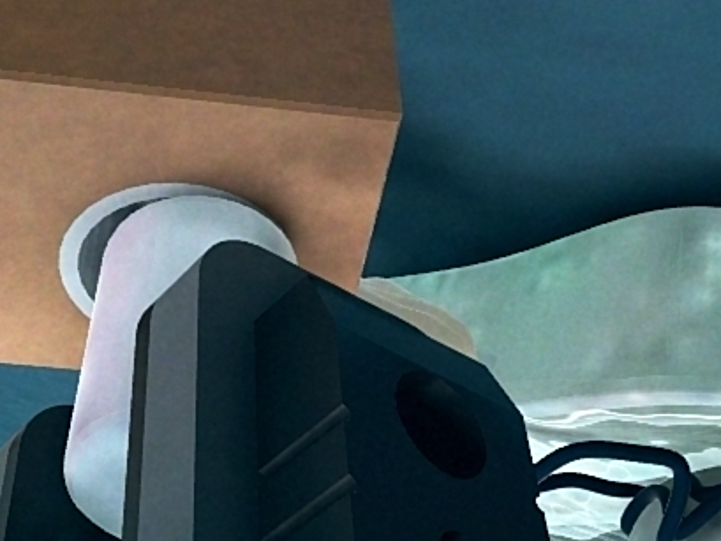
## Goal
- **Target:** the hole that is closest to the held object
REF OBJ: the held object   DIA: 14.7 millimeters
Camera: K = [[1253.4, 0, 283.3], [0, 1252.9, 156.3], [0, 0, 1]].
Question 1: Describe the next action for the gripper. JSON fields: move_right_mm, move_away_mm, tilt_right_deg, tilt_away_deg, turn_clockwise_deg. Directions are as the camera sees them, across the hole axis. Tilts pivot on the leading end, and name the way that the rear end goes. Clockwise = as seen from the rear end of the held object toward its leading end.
{"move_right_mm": -1.7, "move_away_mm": 2.2, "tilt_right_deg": 1, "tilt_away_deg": 0, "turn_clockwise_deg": 0}

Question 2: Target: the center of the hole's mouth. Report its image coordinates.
(178, 271)

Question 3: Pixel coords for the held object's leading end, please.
(201, 259)

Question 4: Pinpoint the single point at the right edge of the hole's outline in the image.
(278, 278)

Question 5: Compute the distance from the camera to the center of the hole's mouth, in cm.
9.9 cm

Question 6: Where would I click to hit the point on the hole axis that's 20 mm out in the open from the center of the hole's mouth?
(158, 490)

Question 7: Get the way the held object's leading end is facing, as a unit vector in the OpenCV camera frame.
[0.03, -0.65, 0.76]

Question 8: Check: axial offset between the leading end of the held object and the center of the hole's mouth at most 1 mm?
yes

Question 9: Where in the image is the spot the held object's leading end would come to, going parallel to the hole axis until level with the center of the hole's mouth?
(202, 253)
